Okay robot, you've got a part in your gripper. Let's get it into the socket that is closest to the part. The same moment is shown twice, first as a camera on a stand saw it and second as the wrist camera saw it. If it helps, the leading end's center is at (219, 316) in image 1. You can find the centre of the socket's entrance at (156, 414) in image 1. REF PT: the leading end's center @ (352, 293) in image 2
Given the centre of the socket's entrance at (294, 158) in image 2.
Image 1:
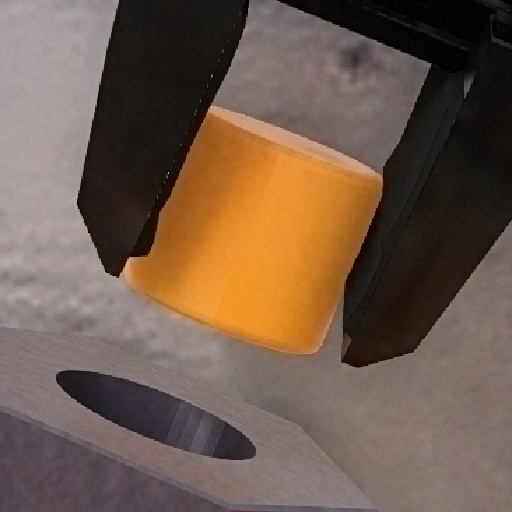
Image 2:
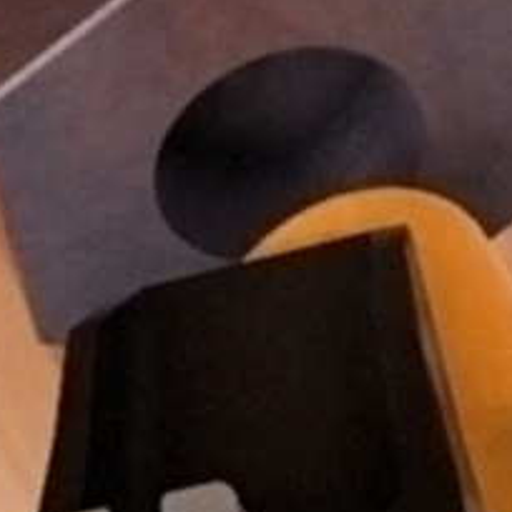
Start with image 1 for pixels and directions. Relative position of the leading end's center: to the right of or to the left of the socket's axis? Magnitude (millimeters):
2.8 mm right
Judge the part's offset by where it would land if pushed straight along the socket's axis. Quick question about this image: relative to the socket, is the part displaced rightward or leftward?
It's displaced rightward.
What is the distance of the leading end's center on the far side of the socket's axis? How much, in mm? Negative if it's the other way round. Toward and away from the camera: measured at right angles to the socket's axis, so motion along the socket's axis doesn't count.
0.3
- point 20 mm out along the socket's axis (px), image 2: (360, 316)
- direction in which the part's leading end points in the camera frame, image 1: [-0.37, 0.92, 0.08]
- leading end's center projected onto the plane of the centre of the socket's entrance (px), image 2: (303, 176)
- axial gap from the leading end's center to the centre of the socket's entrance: 15.2 mm
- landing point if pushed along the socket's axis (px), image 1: (176, 421)
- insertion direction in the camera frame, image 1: [-0.38, 0.92, 0.13]
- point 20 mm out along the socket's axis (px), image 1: (212, 275)
